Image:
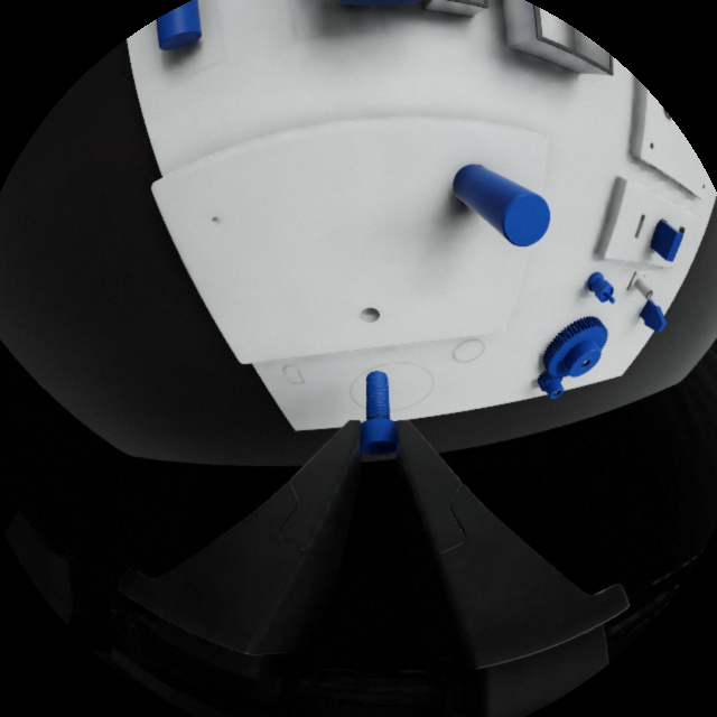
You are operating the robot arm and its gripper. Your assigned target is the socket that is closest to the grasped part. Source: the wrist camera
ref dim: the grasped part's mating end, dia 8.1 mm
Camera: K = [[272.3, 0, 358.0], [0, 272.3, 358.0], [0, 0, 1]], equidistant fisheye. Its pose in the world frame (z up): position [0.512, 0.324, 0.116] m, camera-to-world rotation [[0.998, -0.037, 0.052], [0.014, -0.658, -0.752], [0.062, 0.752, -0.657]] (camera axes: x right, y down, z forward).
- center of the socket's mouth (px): [369, 315]
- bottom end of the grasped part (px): [377, 377]
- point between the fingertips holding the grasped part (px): [382, 426]
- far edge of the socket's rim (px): [370, 323]
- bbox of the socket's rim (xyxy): [360, 308, 379, 323]
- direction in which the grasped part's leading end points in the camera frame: [0.02, -0.76, 0.65]
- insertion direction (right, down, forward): [-0.06, -0.75, 0.66]
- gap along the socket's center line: 35.6 mm
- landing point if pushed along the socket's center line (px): [368, 316]
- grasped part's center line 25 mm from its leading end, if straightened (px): [384, 438]
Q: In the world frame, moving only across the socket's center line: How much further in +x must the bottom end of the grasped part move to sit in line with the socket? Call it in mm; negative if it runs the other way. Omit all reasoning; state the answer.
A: 0.5
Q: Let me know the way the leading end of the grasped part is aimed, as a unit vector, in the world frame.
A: [0.08, 0.01, -1.00]
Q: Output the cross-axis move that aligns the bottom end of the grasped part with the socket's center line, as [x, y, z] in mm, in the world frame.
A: [0.5, 0.1, 0.0]
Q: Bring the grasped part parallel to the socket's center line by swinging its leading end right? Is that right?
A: no
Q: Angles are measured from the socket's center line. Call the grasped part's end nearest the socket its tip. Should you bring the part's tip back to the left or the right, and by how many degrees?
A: The left, 4.6°
